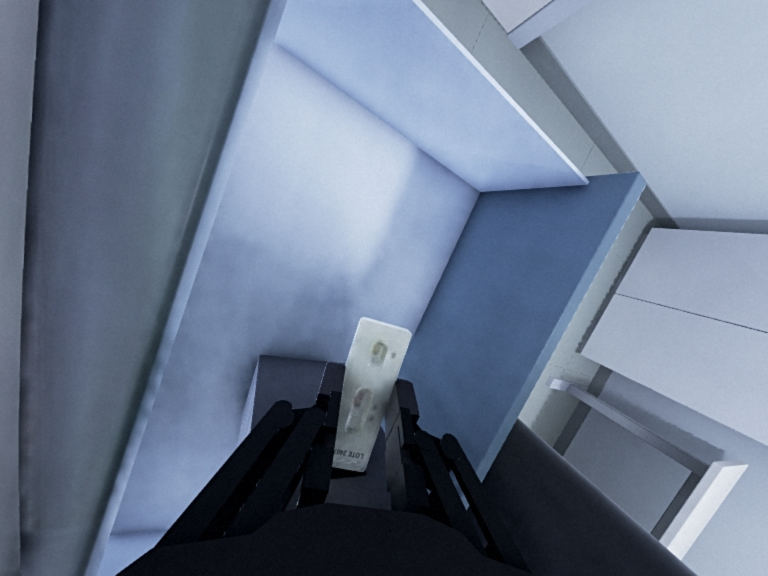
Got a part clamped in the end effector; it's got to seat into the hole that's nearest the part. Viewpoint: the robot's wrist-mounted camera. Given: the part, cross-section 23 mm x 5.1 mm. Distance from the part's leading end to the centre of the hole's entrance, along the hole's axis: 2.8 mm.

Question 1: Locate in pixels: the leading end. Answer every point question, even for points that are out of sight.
[340, 464]
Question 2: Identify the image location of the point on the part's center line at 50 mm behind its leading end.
[373, 363]
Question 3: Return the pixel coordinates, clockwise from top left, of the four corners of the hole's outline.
[309, 463], [362, 459], [367, 475], [312, 481]
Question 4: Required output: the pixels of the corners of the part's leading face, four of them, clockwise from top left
[316, 455], [363, 464], [364, 473], [314, 464]
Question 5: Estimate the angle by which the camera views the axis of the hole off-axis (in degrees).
44.3°
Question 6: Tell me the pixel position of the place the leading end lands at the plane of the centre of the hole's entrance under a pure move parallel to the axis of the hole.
[338, 469]
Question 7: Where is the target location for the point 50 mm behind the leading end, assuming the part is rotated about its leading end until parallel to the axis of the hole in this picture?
[376, 367]
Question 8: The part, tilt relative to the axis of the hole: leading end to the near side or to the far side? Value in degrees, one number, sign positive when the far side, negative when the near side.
-3.7
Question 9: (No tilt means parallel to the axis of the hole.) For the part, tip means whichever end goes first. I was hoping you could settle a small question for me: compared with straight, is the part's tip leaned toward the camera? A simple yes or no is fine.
Yes
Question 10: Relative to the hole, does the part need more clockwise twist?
No.
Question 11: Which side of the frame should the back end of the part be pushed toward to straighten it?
Right
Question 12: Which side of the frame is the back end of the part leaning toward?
Left
